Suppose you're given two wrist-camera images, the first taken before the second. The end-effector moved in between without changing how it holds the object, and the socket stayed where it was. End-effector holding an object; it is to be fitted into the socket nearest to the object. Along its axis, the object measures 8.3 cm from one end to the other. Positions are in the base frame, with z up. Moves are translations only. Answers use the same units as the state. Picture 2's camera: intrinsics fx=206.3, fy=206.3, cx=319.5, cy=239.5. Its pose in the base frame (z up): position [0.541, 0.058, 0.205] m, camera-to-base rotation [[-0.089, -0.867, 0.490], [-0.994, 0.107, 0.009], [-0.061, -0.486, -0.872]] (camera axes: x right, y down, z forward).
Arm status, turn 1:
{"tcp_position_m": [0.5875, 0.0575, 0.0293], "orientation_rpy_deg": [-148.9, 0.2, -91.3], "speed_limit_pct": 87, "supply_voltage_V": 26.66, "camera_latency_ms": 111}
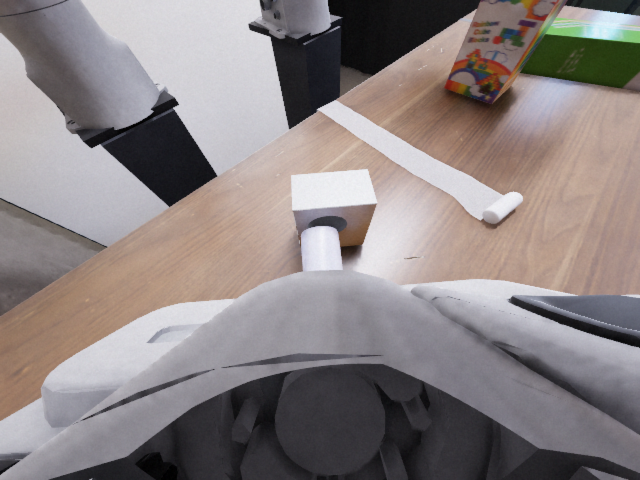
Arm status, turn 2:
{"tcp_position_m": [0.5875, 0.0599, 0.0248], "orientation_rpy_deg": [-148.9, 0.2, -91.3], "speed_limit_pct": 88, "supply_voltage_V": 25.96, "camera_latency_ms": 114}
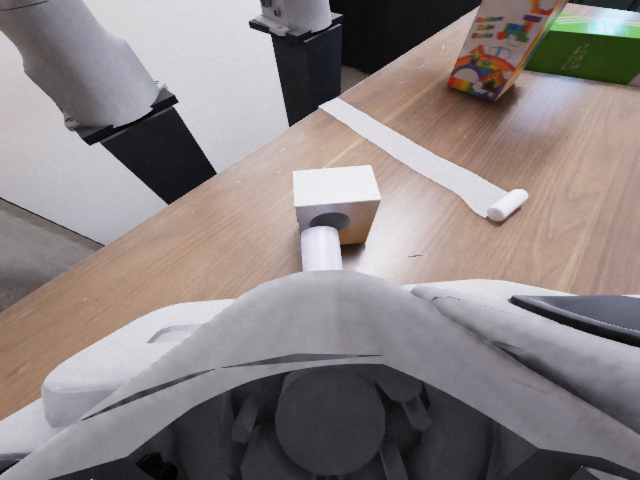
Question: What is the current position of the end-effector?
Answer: [0.5875, 0.0599, 0.0248]
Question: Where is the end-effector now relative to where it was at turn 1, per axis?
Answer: [0.0000, 0.0024, -0.0045]
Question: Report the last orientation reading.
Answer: [-148.9, 0.2, -91.3]
